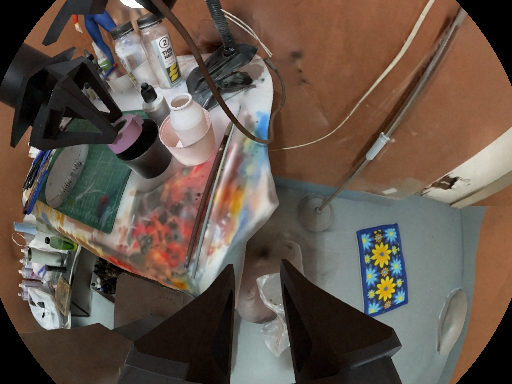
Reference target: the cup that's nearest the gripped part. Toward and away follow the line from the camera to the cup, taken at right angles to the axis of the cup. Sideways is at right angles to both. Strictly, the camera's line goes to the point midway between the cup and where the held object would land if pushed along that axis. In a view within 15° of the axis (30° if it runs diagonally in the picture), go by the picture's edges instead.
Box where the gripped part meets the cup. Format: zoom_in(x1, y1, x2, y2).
zoom_in(60, 90, 190, 220)
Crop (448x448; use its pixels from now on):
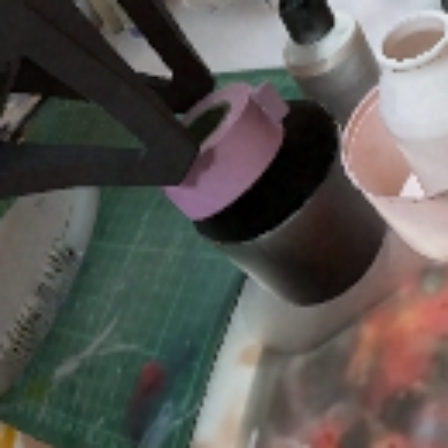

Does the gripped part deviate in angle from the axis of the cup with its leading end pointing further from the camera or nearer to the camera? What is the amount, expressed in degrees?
Nearer, 13.5°

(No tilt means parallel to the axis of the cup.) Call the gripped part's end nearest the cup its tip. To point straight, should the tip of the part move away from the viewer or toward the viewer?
away

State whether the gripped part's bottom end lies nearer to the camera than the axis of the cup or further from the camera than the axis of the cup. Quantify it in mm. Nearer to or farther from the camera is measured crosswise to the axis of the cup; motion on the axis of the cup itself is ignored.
Nearer, 17 mm

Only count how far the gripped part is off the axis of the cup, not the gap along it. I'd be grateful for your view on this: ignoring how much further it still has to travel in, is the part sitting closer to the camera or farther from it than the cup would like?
closer

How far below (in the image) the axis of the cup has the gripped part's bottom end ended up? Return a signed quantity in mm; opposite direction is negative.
7
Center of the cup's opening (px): [260, 167]
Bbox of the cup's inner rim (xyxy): [192, 100, 335, 243]
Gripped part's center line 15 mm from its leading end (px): [205, 135]
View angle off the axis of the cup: 51.4°
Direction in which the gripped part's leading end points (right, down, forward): [0.19, 0.49, 0.85]
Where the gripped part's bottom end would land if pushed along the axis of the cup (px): [264, 203]
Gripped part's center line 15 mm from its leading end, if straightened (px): [208, 139]
